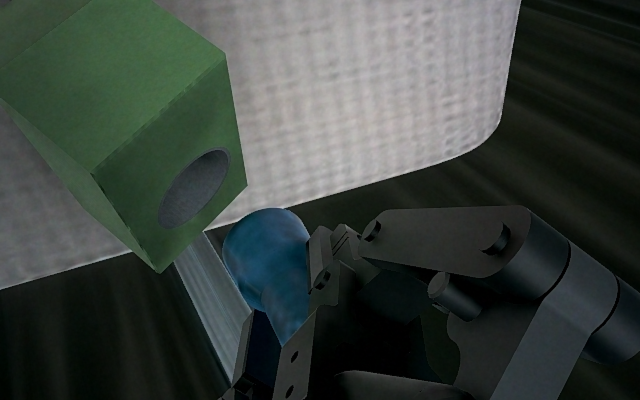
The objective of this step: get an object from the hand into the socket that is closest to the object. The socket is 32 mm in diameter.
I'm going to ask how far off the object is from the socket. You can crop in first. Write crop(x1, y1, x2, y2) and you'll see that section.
crop(80, 70, 410, 400)
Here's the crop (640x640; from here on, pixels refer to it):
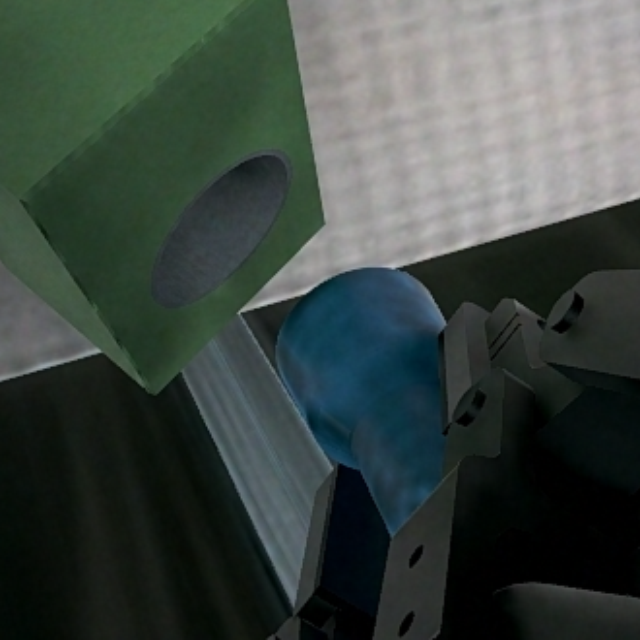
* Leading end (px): [357, 337]
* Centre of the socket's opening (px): [224, 229]
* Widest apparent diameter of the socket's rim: 181 px
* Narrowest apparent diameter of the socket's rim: 75 px
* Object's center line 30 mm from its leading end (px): [419, 451]
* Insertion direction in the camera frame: [-0.77, -0.59, 0.24]
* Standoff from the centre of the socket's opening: 31.7 mm
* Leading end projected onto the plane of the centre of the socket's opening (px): [224, 230]
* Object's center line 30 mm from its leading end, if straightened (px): [494, 447]
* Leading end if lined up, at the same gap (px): [358, 336]
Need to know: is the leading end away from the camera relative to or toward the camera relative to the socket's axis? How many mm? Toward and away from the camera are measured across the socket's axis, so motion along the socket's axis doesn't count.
Away, 0.1 mm
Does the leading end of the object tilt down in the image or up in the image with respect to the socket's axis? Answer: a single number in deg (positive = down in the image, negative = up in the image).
-14
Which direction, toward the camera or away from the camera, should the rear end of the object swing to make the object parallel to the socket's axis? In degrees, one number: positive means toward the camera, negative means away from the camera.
-36
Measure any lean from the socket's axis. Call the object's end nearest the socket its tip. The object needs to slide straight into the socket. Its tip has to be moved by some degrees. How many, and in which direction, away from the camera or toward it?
36 degrees, toward the camera.
